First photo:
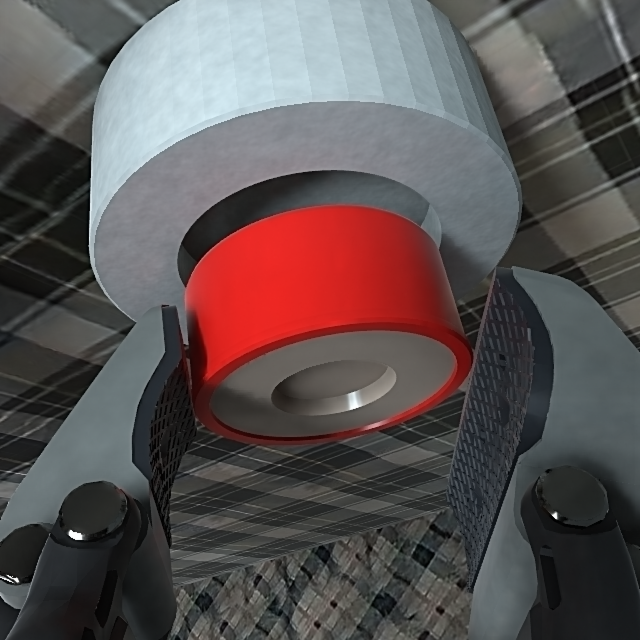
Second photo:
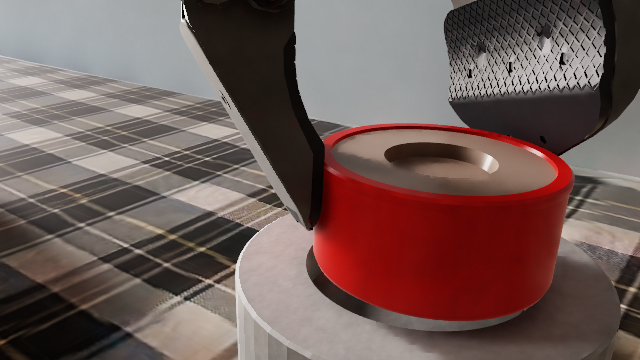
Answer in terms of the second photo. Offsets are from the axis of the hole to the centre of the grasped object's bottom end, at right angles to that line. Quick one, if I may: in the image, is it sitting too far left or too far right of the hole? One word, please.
right

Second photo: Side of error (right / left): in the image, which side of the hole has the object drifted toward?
Right

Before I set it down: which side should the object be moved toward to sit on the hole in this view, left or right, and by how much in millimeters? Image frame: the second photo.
Left, 1.9 millimeters

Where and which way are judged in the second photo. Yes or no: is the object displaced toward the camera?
Yes

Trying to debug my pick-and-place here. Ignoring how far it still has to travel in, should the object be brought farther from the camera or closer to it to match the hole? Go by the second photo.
Farther

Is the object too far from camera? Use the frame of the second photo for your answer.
No
